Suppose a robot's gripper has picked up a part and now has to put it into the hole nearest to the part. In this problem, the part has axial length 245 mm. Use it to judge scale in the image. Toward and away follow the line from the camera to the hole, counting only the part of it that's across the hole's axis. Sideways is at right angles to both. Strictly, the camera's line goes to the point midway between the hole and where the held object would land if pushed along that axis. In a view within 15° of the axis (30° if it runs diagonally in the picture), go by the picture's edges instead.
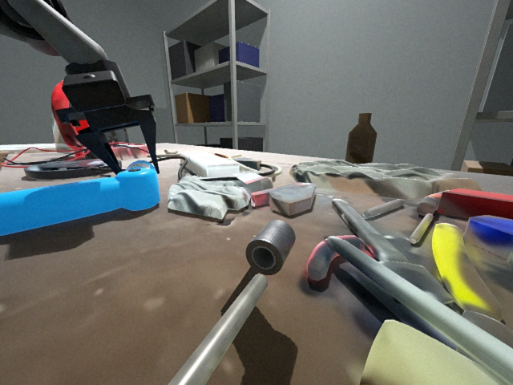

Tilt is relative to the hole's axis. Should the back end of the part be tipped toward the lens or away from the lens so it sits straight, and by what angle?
Away from the lens, 6.5°
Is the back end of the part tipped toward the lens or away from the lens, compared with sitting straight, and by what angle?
Toward the lens, 6.5°
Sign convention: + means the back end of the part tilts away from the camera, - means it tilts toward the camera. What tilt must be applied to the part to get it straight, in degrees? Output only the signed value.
+6.5
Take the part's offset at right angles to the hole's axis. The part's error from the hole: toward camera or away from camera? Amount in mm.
Toward camera, 3.4 mm.
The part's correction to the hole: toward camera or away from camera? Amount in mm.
Away from camera, 3.4 mm.
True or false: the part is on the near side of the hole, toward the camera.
True
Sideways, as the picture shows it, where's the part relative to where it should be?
Too far right
